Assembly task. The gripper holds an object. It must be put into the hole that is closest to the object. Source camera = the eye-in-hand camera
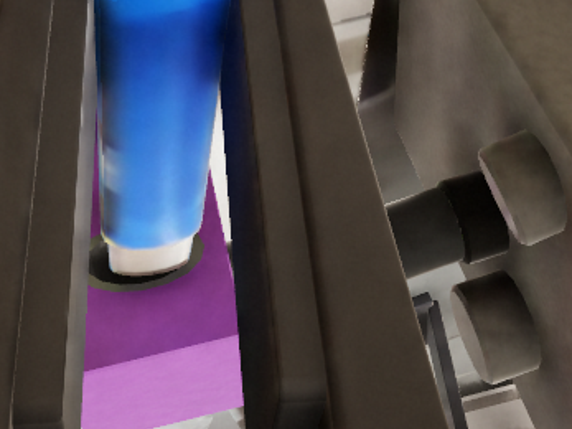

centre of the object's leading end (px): (149, 262)
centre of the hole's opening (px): (138, 255)
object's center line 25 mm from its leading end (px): (152, 219)
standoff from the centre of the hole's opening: 2 mm
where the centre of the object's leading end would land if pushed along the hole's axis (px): (151, 268)
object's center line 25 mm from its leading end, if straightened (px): (133, 187)

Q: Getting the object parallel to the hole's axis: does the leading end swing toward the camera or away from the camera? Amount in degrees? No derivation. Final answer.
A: 13° toward

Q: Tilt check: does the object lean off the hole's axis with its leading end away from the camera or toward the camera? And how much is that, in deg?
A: 13° away

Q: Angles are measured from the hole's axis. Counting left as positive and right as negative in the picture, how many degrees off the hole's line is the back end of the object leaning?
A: -4°

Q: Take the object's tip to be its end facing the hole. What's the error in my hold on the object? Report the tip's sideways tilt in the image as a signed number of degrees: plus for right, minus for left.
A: -4°

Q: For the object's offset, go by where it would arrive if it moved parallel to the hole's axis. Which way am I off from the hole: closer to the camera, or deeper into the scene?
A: Closer to the camera.

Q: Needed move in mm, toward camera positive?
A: -3 mm
